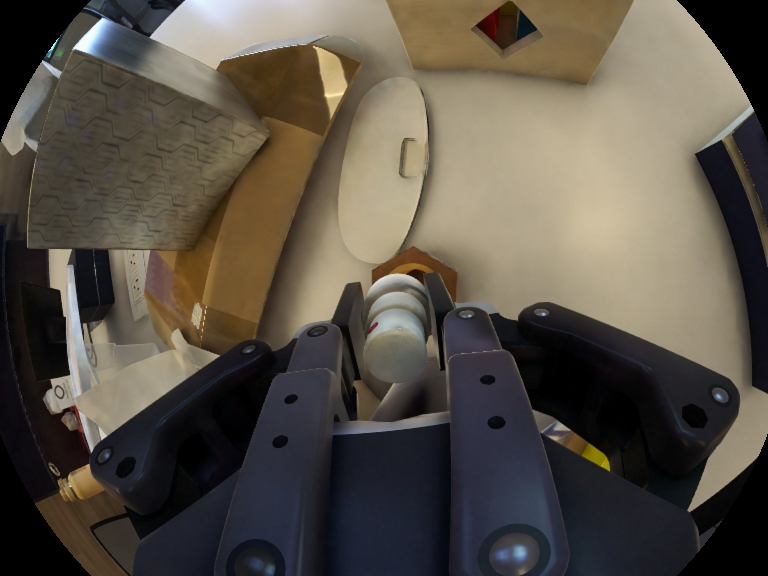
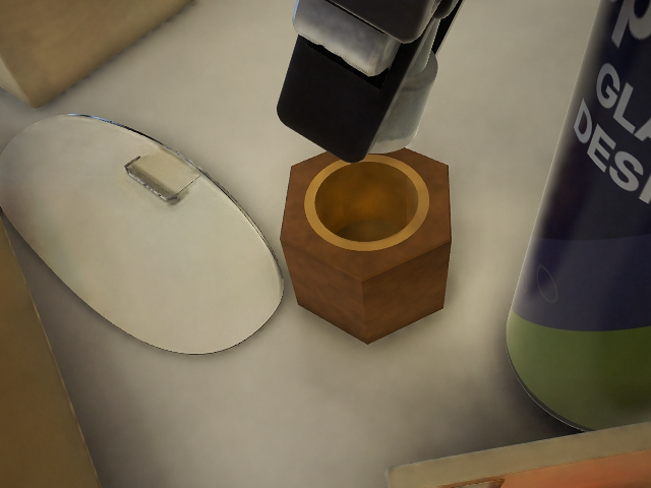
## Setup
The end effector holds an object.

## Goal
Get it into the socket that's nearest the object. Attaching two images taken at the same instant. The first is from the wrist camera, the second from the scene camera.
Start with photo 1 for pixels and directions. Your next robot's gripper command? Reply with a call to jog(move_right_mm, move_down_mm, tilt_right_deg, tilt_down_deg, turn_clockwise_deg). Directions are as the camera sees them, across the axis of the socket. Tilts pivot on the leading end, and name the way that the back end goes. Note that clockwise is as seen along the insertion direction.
jog(0.2, -0.5, -14, -10, 0)
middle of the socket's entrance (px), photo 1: [412, 296]
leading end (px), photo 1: [397, 305]
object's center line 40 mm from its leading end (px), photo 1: [397, 348]
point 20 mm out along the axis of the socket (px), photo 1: [404, 300]
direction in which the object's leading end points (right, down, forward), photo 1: [0.05, -0.26, 0.97]
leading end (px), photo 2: [361, 115]
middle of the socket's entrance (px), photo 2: [366, 199]
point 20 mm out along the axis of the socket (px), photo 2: [362, 149]
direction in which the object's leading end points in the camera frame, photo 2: [-0.19, 0.64, 0.74]
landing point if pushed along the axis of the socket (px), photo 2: [367, 200]
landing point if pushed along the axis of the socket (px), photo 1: [412, 297]
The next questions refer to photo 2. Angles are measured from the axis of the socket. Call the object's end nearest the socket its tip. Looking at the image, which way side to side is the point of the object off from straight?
Left
